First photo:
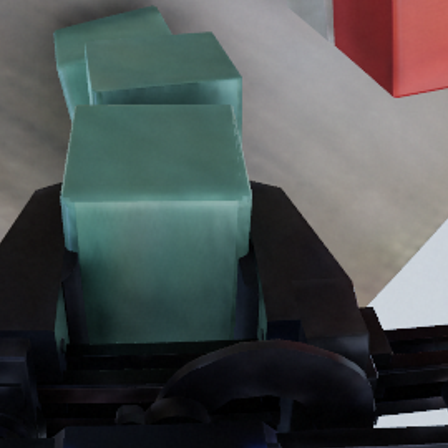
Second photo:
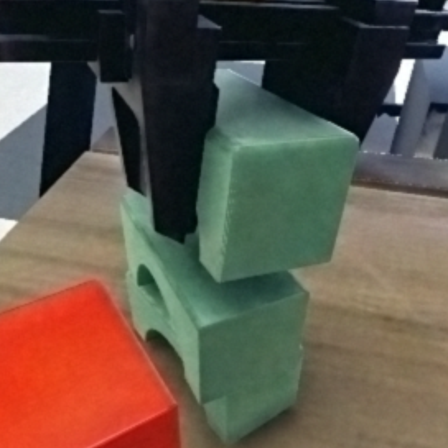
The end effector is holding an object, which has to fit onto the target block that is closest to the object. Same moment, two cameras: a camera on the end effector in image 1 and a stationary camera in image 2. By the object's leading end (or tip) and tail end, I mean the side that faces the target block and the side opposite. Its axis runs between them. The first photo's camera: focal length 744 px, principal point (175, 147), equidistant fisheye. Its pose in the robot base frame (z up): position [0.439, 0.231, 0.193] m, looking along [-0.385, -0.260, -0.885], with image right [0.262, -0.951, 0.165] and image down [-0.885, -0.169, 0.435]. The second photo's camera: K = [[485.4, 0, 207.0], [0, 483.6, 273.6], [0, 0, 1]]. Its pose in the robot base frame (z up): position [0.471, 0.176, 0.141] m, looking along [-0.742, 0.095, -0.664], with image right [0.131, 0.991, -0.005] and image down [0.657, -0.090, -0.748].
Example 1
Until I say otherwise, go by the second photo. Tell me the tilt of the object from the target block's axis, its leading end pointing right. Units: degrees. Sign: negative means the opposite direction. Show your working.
Leading end at (220, 213)
30 mm back along its center line: (230, 98)
If it were straight, that would be at (221, 103)
The difference has a component of 8.5 px right
At about 4.37 px/mm, that's 8.5 / 4.37 = 1.9 mm
Its tail end leans asin(1.9 / 30) = 4° that way, so its leading end points left
Final answer: -4
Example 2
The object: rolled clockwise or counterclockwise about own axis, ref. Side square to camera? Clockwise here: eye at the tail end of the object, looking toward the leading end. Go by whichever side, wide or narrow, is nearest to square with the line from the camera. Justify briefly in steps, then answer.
Across its leading end, its midline runs from (168, 221) to (267, 206)
Square to the camera, that would run from (166, 209) to (274, 218)
So it's rolled about 27° counterclockwise
Final answer: Counterclockwise
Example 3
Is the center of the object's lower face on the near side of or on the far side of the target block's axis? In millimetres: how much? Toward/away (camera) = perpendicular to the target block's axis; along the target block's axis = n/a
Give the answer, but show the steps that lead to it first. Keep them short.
The second photo: leading end at (220, 213), target block at (204, 237)
The first photo: leading end at (156, 234), target block at (172, 216)
Let g be the gap along the axis, d the offset away from the second photo's camera, and s the offset to the right in the second photo
s ≈ 4.2 mm
In the second photo it looks 6.3 mm out along the axis: 0.8 g + 0.61 d - 0.01 s = 6.3
In the first photo it looks -4.4 mm across the axis (right is positive): -0.62 d - 0.79 s = -4.4
Solving: g = 6.6 mm, d = 1.7 mm
Final answer: Far side, 1.7 mm
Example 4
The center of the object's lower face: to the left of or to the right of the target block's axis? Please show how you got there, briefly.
Leading end at (220, 213), target block at (204, 237)
Gap along the axis ≈ 6.7 mm
Pushed straight on, it lands at (219, 233)
Its miss has a component of 15.3 px right
Scale that way ≈ 3.64 px/mm
Offset = 15.3 / 3.64 = 4.2 mm
Final answer: Right
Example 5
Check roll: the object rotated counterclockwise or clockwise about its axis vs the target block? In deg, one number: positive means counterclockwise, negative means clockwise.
-1
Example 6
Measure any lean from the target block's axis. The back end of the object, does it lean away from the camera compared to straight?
Yes
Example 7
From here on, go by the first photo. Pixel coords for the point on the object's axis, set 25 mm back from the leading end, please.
(160, 321)
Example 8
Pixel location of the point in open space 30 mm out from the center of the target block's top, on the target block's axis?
(200, 303)
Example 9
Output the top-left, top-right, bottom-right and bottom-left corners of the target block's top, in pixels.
(92, 91), (243, 78), (238, 316), (112, 332)
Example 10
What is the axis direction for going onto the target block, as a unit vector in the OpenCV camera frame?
[-0.16, -0.43, 0.89]
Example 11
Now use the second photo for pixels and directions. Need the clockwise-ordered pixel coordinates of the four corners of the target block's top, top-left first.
(120, 196), (208, 175), (311, 289), (198, 328)
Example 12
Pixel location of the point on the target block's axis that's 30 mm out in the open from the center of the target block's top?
(203, 134)
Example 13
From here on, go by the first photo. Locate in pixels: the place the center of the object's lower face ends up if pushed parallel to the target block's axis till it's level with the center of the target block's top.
(151, 217)
